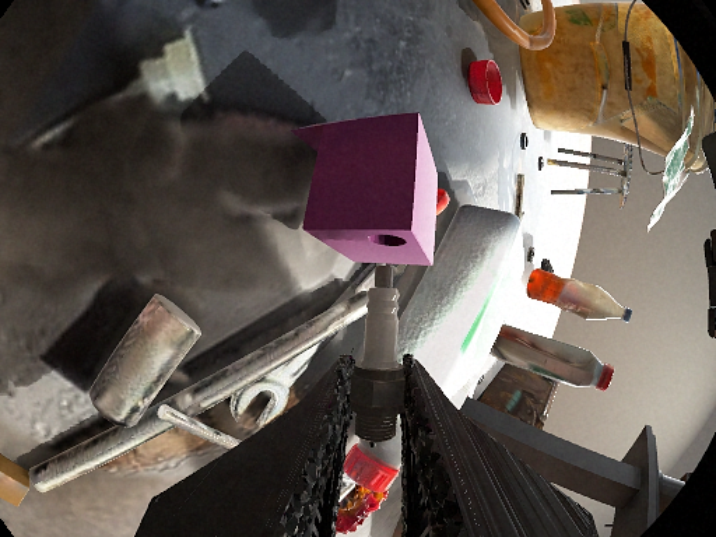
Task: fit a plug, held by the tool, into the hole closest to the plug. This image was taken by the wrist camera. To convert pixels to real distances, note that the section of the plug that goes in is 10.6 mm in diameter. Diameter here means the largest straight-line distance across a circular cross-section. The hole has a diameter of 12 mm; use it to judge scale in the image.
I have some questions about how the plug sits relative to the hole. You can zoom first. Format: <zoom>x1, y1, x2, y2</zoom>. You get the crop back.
<zoom>270, 140, 490, 360</zoom>
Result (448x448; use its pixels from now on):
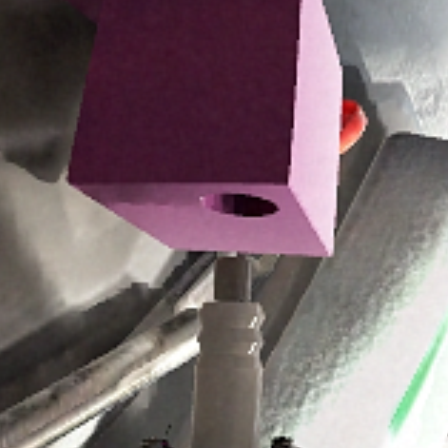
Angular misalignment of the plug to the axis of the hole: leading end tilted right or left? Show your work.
Leading end at (233, 258)
20 mm back along its center line: (227, 385)
If it were straight, that would be at (218, 385)
The difference has a component of 9.7 px right
At about 6.44 px/mm, that's 9.7 / 6.44 = 1.5 mm
Its rear end leans asin(1.5 / 20) = 4° that way, so its leading end points left
Answer: left
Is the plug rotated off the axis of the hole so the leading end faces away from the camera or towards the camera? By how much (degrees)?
towards, 5°
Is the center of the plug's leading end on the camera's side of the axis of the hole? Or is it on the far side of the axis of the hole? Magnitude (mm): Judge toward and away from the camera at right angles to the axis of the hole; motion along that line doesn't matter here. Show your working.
Leading end at (233, 258), hole at (239, 205)
Gap along the axis ≈ 7.4 mm
Pushed straight in, it lands at (238, 213)
Its miss has a component of 8.1 px away from the camera
Scale that way ≈ 1.77 px/mm
Offset = 8.1 / 1.77 = 4.6 mm
Answer: far side, 4.6 mm
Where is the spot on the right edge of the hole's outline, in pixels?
(279, 210)
